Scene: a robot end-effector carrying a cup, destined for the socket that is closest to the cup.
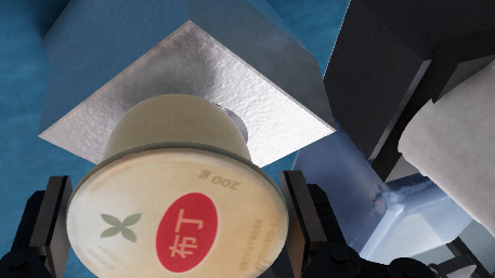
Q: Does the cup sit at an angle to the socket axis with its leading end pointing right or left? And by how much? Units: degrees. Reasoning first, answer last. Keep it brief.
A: Leading end at [175, 144]
50 mm back along its center line: [176, 233]
If it were straight, that would be at [178, 255]
The difference has a component of 0.9 px left
At about 2.8 px/mm, that's 0.9 / 2.8 = 0.3 mm
Its back end leans asin(0.3 / 50) = 0° that way
Answer: 0°
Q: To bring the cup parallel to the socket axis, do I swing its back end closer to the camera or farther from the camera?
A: Farther
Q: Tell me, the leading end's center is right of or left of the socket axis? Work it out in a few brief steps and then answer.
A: Leading end at [175, 144], socket at [182, 141]
Gap along the axis ≈ 16.3 mm
Pushed straight in, it lands at [175, 114]
Its miss has a component of 6.3 px left
Scale that way ≈ 2.15 px/mm
Offset = 6.3 / 2.15 = 2.9 mm
Answer: Left
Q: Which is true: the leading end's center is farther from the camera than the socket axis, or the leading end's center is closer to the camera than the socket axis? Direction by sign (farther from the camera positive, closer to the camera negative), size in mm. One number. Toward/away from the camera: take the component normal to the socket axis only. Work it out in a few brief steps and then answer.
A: Leading end at [175, 144], socket at [182, 141]
Gap along the axis ≈ 16.3 mm
Pushed straight in, it lands at [175, 114]
Its miss has a component of 26.8 px closer to the camera
Scale that way ≈ 1.29 px/mm
Offset = 26.8 / 1.29 = 20.8 mm
Answer: -20.8
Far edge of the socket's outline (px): [182, 175]
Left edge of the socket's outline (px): [116, 142]
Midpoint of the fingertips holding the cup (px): [175, 186]
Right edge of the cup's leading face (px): [238, 142]
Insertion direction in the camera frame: [0.01, -0.77, 0.64]
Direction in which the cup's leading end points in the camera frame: [0.03, -0.56, 0.83]
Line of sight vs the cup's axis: 39°
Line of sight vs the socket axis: 55°
